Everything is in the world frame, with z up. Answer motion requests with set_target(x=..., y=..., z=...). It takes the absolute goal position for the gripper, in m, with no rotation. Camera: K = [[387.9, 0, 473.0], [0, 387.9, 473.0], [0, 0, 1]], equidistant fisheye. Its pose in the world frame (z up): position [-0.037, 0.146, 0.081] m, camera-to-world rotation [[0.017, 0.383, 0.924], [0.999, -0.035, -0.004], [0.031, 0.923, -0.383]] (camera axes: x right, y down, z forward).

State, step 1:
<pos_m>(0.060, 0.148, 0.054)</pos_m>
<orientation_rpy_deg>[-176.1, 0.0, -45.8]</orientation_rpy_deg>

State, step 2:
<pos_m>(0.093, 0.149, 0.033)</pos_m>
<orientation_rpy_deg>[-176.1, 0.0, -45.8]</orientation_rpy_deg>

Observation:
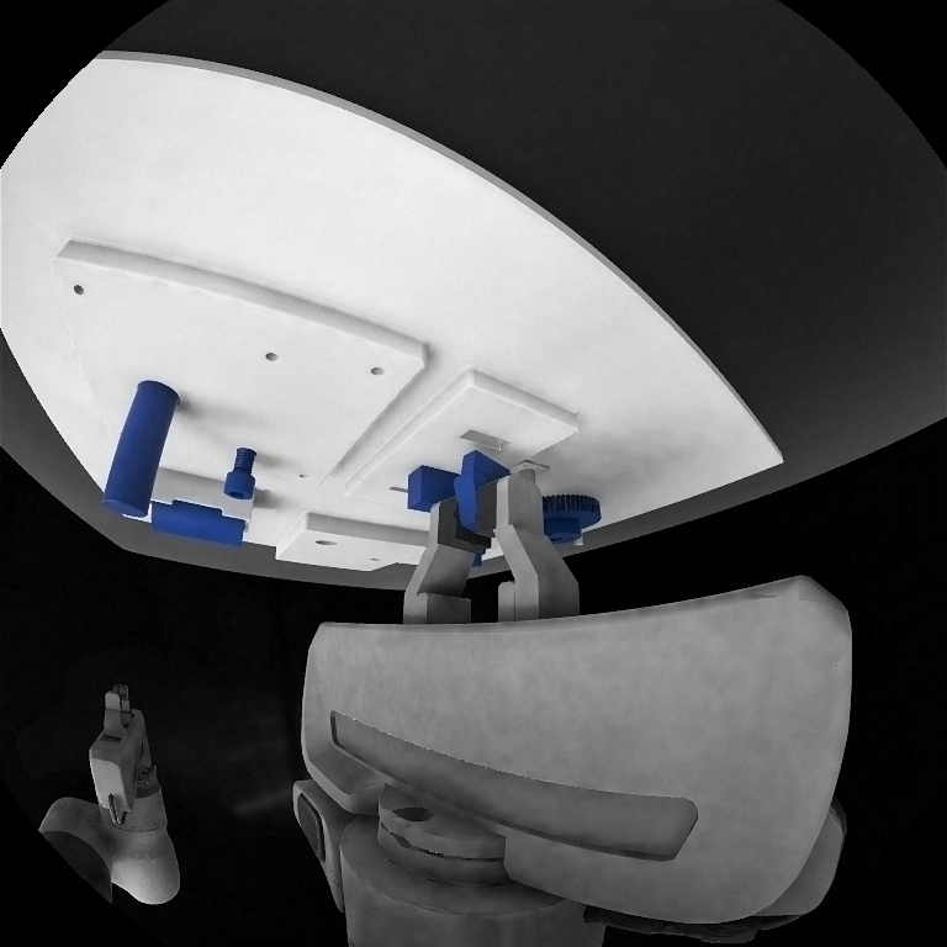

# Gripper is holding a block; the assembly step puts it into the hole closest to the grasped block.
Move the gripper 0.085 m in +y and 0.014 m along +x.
set_target(x=0.107, y=0.234, z=0.033)
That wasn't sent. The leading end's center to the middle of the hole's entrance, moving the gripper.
set_target(x=0.089, y=0.149, z=0.025)
